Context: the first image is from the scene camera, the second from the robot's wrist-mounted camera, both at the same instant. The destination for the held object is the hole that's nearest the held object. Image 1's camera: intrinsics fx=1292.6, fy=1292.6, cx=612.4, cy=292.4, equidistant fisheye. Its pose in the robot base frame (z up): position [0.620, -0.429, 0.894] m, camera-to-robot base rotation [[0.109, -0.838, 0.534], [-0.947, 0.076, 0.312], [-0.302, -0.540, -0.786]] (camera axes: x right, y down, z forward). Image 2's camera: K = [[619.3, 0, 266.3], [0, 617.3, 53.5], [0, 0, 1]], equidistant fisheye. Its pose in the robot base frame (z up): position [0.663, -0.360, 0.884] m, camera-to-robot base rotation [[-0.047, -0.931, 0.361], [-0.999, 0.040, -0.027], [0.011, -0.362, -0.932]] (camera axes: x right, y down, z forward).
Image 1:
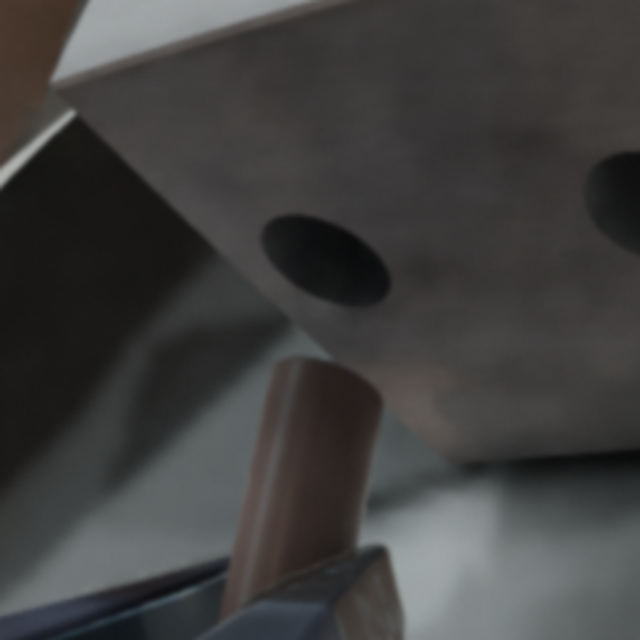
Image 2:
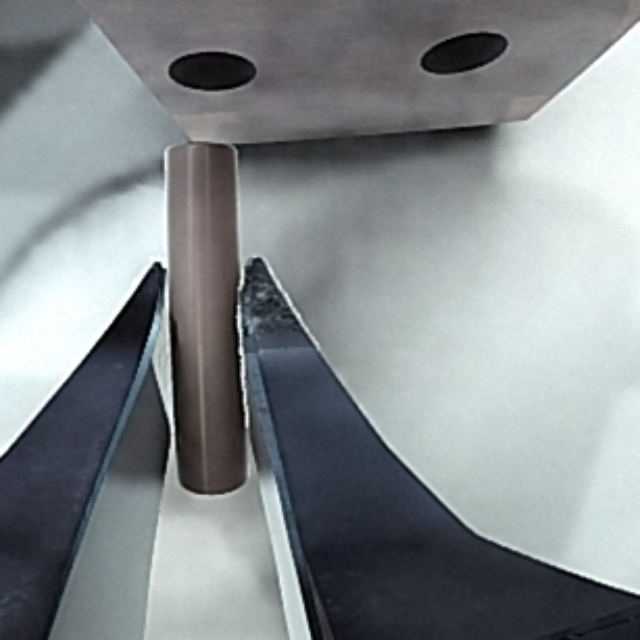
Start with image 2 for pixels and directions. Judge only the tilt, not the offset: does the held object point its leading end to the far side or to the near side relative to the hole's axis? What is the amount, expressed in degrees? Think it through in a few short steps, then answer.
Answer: If it were straight, the held object would be seen about 77° from end-on
It's seen about 82° from end-on
Its rear end leans 82 - 77 = 5° to the far side, so its leading end points to the near side
Final answer: 5° to the near side

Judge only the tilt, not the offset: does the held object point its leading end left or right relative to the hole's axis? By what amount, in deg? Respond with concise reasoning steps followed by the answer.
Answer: Leading end at (201, 148)
50 mm back along its center line: (212, 439)
If it were straight, that would be at (212, 445)
The difference has a component of 0.3 px left
At about 6.16 px/mm, that's 0.3 / 6.16 = 0.0 mm
Its rear end leans asin(0.0 / 50) = 0° that way
Final answer: 0°

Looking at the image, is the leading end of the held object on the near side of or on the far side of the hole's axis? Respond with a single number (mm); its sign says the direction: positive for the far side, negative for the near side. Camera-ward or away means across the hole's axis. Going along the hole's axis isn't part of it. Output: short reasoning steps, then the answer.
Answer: Image 2: leading end at (201, 148), hole at (212, 73)
Image 1: leading end at (329, 384), hole at (326, 262)
Let g be the gap along the axis, d the offset away from image 2's camera, and s the offset to the right in image 2
s ≈ -2.0 mm
In image 2 it looks 12.7 mm out along the axis: 0.94 g + 0.33 d = 12.7
In image 1 it looks 4.0 mm across the axis (right is positive): 0.53 d + 0.85 s = 4.0
Solving: g = 9.7 mm, d = 10.8 mm
Final answer: 10.8
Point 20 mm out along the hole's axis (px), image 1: (284, 420)
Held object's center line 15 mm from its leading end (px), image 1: (305, 506)
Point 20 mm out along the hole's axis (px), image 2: (215, 200)
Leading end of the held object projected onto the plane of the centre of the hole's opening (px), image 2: (200, 93)
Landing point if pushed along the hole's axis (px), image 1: (346, 313)

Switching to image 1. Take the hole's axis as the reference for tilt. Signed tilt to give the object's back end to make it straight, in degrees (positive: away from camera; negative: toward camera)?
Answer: -4°

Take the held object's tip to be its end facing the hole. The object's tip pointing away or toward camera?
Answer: toward
